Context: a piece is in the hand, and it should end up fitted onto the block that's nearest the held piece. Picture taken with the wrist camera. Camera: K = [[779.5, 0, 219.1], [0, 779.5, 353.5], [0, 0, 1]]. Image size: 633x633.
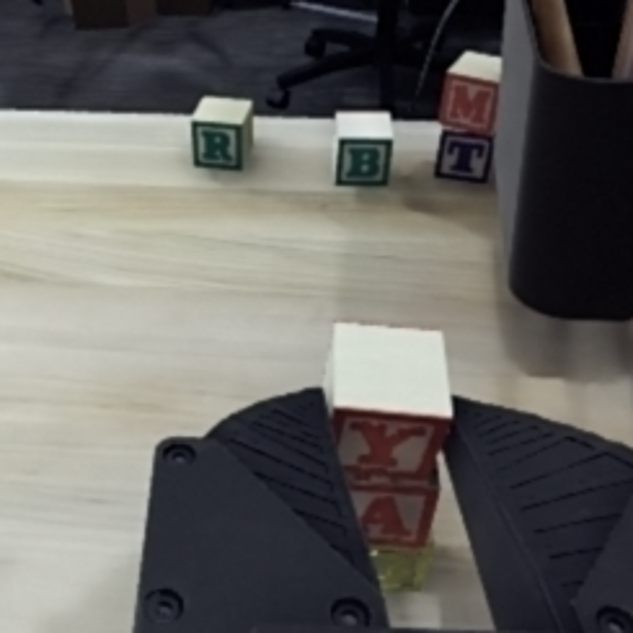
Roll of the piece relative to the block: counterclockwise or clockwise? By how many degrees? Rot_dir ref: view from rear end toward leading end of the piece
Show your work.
Across its leading end, its midline runs from [320, 427] to [422, 436]
Matched to the block, that would run from [320, 426] to [422, 437]
So it's rolled about 1° counterclockwise
Answer: Counterclockwise, 1°

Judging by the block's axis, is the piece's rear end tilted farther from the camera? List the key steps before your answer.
Leading end at [371, 432]
20 mm back along its center line: [384, 388]
If it were straight, that would be at [378, 383]
The difference has a component of 4.2 px closer to the camera
At about 2.65 px/mm, that's 4.2 / 2.65 = 1.6 mm
Its rear end leans asin(1.6 / 20) = 5° that way, so its leading end points farther from the camera
Answer: No

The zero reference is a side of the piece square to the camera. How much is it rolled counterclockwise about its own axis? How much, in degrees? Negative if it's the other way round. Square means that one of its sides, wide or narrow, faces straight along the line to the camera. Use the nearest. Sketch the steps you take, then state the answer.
Across its leading end, its midline runs from [320, 427] to [422, 436]
Square to the camera, that would run from [322, 417] to [422, 447]
So it's rolled about 15° counterclockwise
Answer: +15
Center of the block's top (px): [384, 443]
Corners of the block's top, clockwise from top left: [333, 401], [432, 407], [441, 490], [332, 482]
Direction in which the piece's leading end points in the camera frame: [-0.02, 0.66, 0.75]
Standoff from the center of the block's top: 3.1 mm
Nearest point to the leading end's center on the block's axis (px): [385, 436]
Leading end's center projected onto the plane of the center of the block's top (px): [370, 439]
